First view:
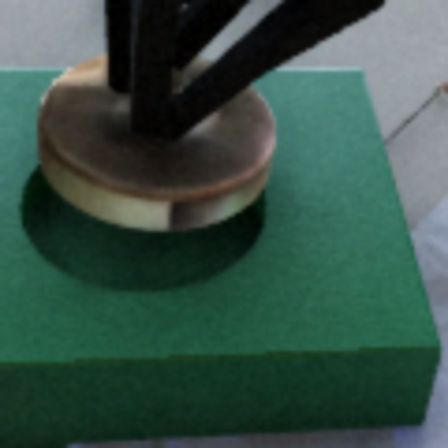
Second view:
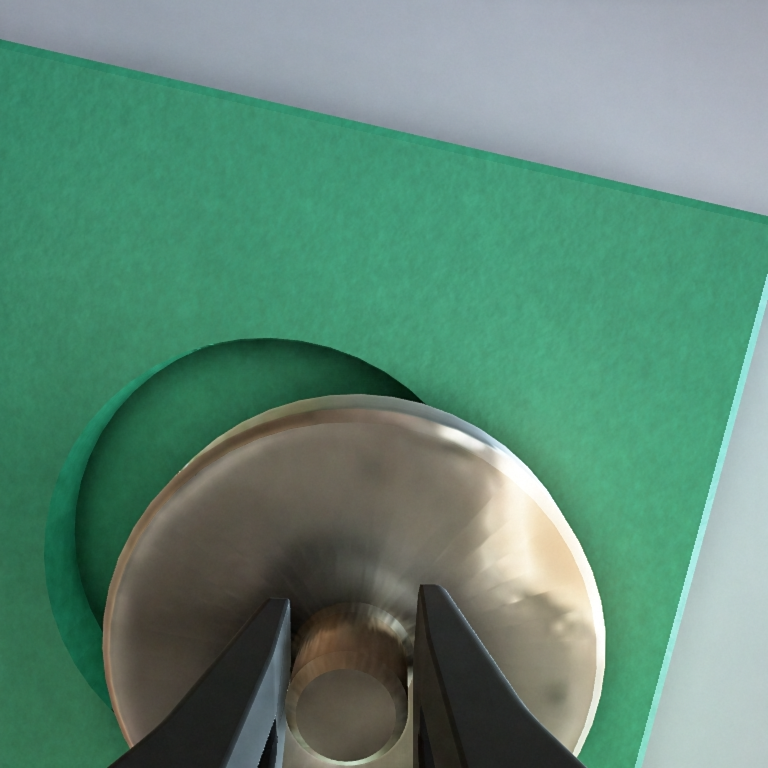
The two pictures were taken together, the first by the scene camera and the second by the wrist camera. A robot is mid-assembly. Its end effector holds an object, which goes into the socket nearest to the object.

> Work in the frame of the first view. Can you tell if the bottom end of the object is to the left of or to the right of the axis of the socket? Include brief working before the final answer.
Leading end at (156, 152), socket at (145, 201)
Gap along the axis ≈ 5.3 mm
Pushed straight in, it lands at (155, 165)
Its miss has a component of 10.3 px to the right
Scale that way ≈ 3.42 px/mm
Offset = 10.3 / 3.42 = 3.0 mm
Final answer: right
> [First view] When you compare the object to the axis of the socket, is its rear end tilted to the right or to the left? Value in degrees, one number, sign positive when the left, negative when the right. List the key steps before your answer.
Leading end at (156, 152)
10 mm back along its center line: (158, 126)
If it were straight, that would be at (156, 126)
The difference has a component of 2.1 px to the right
At about 3.45 px/mm, that's 2.1 / 3.45 = 0.6 mm
Its rear end leans asin(0.6 / 10) = 3° that way, so its leading end points to the left
Final answer: -3
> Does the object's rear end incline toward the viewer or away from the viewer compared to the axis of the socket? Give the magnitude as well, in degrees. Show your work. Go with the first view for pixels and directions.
If it were straight, the object would be seen about 49° from end-on
It's seen about 50° from end-on
Its rear end leans 50 - 49 = 1° away from the viewer, so its leading end points toward the viewer
Final answer: 1° away
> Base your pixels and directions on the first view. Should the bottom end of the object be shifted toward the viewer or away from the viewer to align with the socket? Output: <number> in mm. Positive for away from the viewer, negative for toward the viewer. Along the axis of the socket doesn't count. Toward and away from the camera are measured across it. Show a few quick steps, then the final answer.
The first view: leading end at (156, 152), socket at (145, 201)
The second view: leading end at (357, 616), socket at (267, 561)
Let g be the gap along the axis, d the offset away from the first view's camera, and s the offset to the right in the first view
s ≈ 3.0 mm
In the first view it looks 14.5 mm out along the axis: 0.73 g + 0.68 d = 14.5
In the second view it looks 15.8 mm across the axis (right is positive): 0.98 d + 0.18 s = 15.8
Solving: g = 5.4 mm, d = 15.6 mm
Final answer: -15.6
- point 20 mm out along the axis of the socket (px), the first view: (145, 148)
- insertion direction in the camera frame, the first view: [-0.09, 0.78, 0.62]
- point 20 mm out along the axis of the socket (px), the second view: (246, 608)
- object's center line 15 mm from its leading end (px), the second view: (351, 664)
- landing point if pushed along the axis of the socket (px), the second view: (358, 604)
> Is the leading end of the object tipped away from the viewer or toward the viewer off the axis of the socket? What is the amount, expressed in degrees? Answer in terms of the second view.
4° toward
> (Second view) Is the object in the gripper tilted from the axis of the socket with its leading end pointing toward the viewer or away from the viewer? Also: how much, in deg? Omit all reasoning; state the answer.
4° toward
